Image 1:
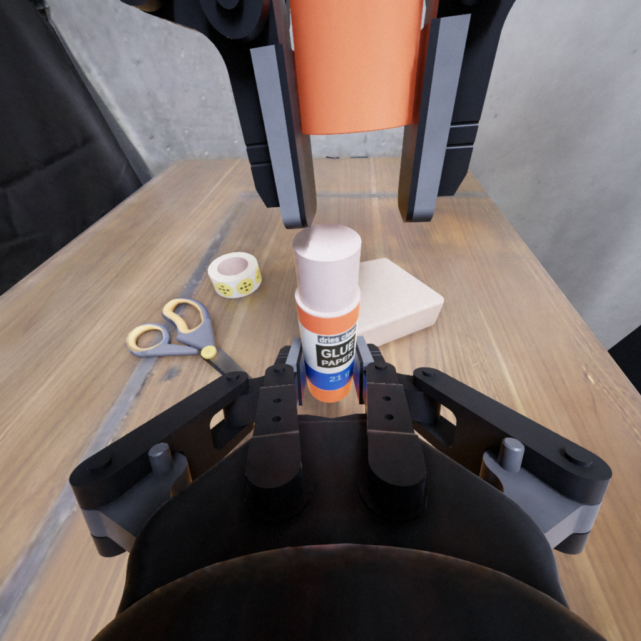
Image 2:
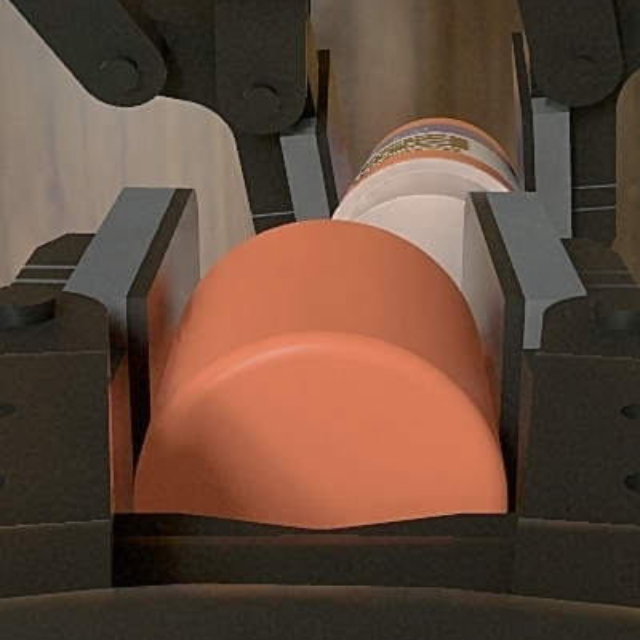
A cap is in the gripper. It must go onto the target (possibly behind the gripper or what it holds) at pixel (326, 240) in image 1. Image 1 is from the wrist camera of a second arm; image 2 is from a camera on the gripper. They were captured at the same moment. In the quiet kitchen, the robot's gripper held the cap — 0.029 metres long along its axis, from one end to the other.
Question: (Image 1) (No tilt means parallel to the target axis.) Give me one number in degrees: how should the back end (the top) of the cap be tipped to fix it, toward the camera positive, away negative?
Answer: +9°

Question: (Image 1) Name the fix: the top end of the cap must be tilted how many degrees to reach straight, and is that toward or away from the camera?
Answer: 9 degrees toward the camera

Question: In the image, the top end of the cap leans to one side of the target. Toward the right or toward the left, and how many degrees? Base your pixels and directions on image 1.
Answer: Toward the left, 3°

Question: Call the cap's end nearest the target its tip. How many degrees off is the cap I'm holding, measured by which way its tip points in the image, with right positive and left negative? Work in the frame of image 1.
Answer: 3°

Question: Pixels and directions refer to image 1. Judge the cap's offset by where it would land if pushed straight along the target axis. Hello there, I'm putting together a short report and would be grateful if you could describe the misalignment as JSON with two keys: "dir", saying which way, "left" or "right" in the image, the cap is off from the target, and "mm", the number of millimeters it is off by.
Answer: {"dir": "right", "mm": 8}

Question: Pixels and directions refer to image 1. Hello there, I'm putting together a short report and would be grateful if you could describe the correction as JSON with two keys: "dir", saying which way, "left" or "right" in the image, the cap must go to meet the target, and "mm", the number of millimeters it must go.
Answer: {"dir": "left", "mm": 8}
